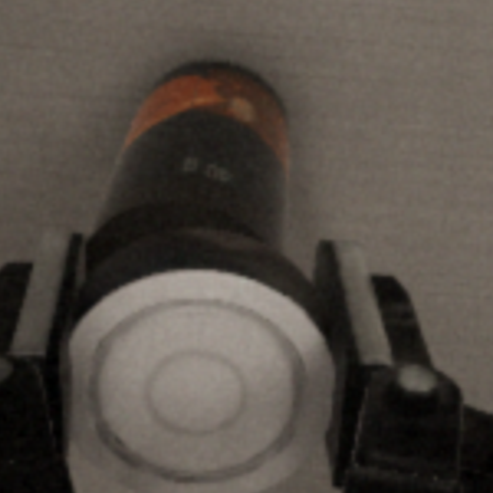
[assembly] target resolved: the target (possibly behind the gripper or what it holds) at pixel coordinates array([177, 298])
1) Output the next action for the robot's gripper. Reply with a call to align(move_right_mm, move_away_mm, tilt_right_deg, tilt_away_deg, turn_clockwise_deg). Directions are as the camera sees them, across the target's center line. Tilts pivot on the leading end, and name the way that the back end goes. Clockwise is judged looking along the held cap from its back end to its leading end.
align(-4.9, 14.2, -5, -1, 0)
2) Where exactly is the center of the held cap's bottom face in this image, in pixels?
(197, 344)
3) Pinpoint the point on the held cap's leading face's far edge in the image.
(177, 448)
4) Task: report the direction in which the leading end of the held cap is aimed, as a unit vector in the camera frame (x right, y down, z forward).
[0.00, -0.43, 0.90]
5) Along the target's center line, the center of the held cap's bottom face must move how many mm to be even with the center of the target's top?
36.6 mm
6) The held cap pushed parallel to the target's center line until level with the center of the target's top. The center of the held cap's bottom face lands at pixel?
(215, 237)
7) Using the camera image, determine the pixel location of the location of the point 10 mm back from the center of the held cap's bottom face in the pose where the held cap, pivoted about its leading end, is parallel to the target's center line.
(191, 381)
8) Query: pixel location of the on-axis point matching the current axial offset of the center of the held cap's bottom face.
(153, 413)
